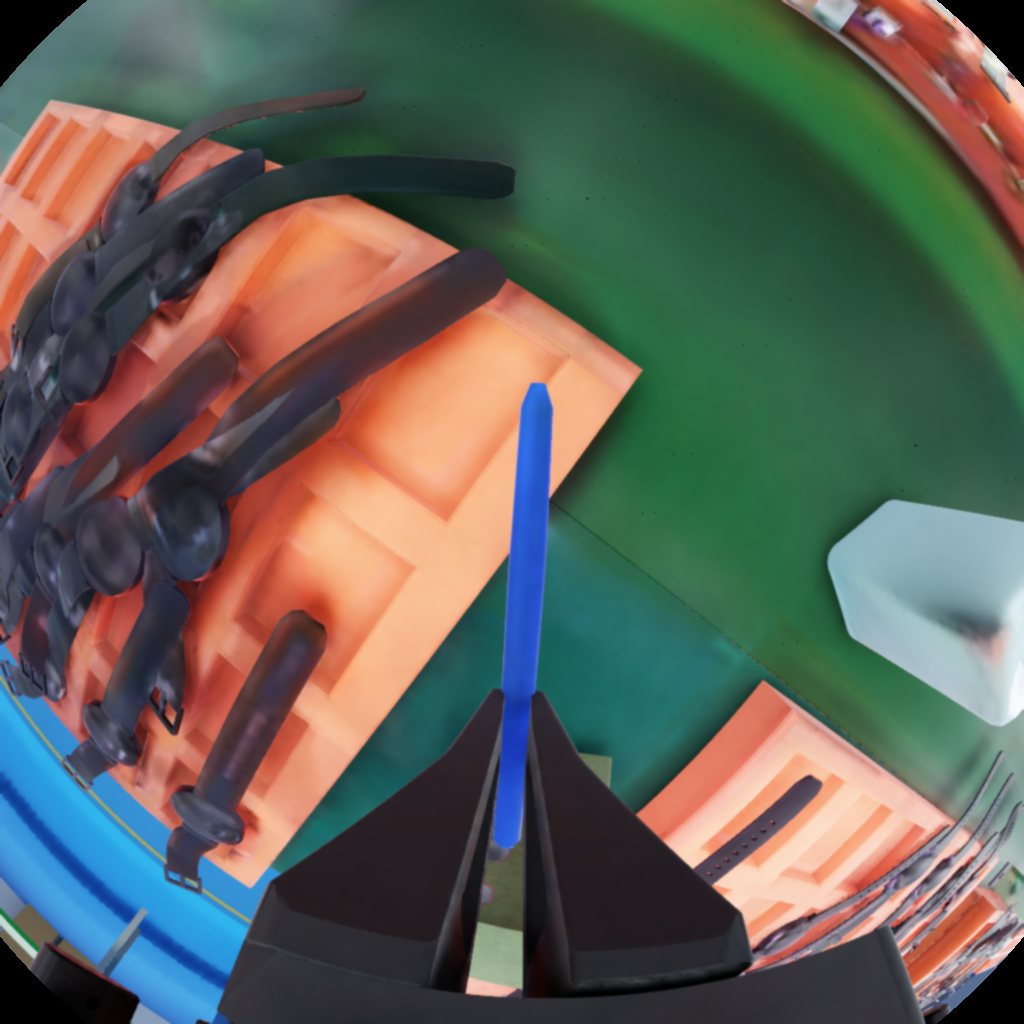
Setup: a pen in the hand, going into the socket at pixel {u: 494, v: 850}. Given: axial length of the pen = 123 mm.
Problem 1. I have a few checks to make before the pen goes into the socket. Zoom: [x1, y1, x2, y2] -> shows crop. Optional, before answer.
[400, 730, 590, 920]
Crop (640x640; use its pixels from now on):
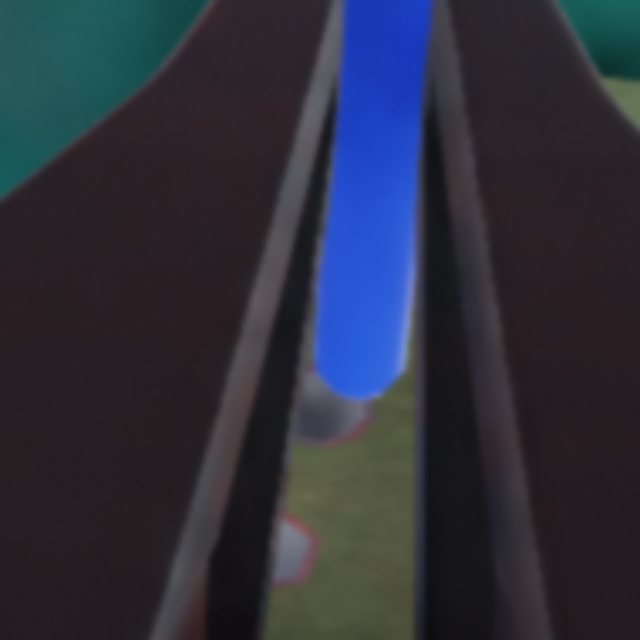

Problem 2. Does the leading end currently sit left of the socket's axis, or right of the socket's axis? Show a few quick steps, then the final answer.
Leading end at [357, 377], socket at [316, 405]
Gap along the axis ≈ 15.2 mm
Pushed straight in, it lands at [346, 477]
Its miss has a component of 36.7 px right
Scale that way ≈ 10.7 px/mm
Offset = 36.7 / 10.7 = 3.4 mm
Answer: Right

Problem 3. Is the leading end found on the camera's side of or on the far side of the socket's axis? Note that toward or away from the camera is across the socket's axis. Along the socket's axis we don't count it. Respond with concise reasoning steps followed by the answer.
Leading end at [357, 377], socket at [316, 405]
Gap along the axis ≈ 15.2 mm
Pushed straight in, it lands at [346, 477]
Its miss has a component of 68.8 px towards the camera
Scale that way ≈ 7.51 px/mm
Offset = 68.8 / 7.51 = 9.2 mm
Answer: Camera's side

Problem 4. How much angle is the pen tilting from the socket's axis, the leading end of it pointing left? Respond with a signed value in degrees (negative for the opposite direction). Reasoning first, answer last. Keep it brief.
Leading end at [357, 377]
30 mm back along its center line: [377, 134]
If it were straight, that would be at [385, 128]
The difference has a component of 7.0 px left
At about 13.17 px/mm, that's 7.0 / 13.17 = 0.5 mm
Its tail end leans asin(0.5 / 30) = 1° that way, so its leading end points right
Answer: -1

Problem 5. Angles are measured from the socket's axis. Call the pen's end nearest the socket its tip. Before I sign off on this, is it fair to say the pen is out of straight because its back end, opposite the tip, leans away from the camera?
No

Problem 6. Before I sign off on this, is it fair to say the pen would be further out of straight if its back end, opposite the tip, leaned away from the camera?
No

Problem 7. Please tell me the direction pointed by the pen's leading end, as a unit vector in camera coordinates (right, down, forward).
[-0.06, 0.99, 0.15]

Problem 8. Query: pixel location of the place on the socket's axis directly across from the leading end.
[326, 304]
